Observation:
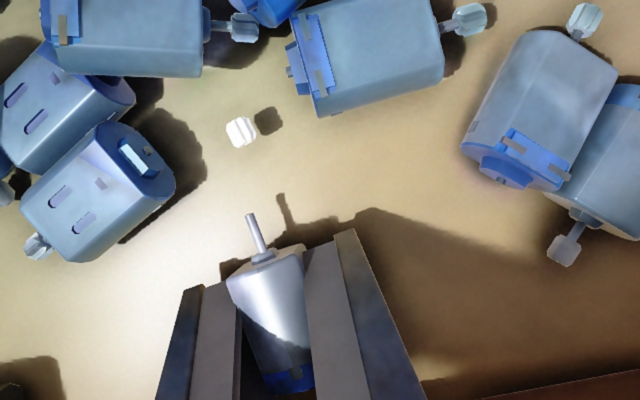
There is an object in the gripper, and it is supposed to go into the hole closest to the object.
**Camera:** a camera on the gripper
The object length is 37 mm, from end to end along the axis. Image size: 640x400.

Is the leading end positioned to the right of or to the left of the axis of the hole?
Left
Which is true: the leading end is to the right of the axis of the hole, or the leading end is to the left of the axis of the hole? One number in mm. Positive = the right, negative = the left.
-6.2
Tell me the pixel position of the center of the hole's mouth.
(247, 143)
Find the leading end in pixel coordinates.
(248, 213)
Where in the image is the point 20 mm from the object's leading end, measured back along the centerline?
(284, 306)
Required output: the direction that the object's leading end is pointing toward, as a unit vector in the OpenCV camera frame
[-0.36, -0.93, -0.03]
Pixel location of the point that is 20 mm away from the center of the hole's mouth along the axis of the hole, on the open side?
(293, 232)
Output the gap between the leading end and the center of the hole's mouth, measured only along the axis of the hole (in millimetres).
12.6
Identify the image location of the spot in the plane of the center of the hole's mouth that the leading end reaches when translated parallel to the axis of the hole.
(219, 156)
